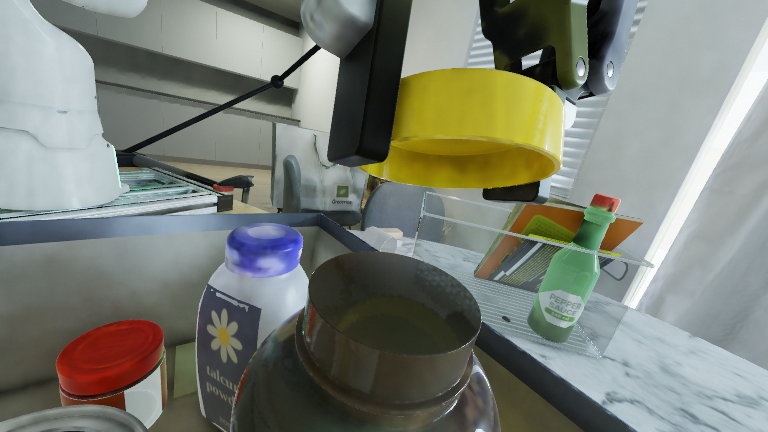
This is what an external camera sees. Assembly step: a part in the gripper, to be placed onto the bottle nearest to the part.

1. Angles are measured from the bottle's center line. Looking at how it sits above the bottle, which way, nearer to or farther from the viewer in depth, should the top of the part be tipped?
Toward the viewer
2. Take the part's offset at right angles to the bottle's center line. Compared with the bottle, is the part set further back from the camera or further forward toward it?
Further back
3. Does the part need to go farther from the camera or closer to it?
Closer to the camera, by 12.3 mm.
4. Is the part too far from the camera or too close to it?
Too far from the camera, by 12.3 mm.
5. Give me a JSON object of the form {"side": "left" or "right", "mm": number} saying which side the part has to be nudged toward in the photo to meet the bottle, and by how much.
{"side": "left", "mm": 6.5}
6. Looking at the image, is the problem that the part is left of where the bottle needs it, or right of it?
It's right of it.
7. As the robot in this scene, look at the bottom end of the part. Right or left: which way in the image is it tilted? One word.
right
